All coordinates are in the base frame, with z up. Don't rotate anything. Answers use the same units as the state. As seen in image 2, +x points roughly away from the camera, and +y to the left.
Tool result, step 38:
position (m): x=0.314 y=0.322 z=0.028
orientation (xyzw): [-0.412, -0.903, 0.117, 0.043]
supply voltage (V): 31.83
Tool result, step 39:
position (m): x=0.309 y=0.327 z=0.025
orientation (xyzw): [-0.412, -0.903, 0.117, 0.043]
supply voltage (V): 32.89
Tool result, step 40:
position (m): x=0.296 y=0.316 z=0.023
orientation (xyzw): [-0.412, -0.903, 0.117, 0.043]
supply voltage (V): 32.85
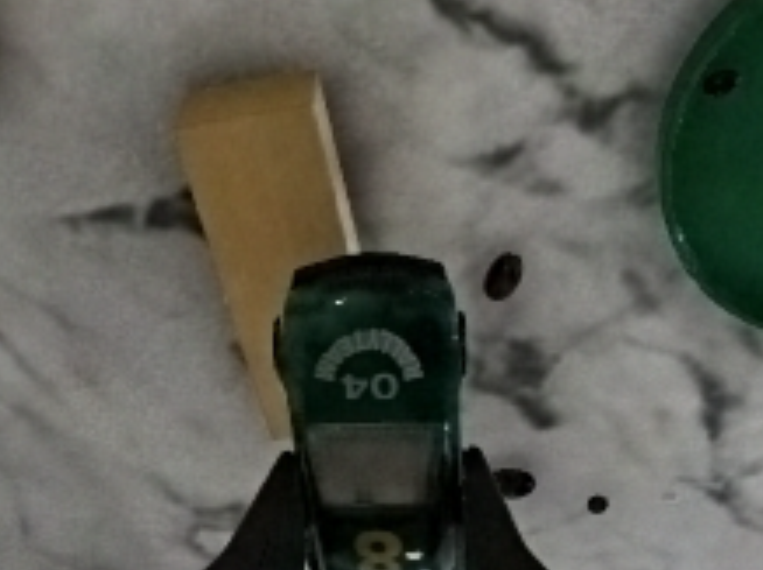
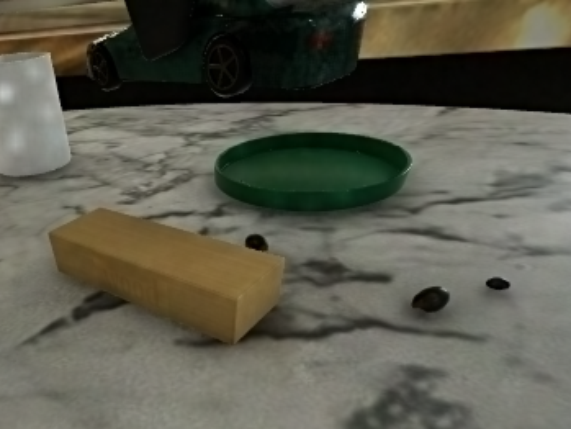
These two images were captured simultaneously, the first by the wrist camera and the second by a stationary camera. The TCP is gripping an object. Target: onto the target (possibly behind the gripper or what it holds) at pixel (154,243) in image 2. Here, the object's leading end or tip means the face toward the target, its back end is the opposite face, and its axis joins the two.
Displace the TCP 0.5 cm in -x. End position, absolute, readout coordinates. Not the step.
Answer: x=0.291 y=0.316 z=0.023
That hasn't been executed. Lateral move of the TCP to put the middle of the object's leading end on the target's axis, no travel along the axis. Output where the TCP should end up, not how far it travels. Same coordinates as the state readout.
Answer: x=0.284 y=0.328 z=0.023
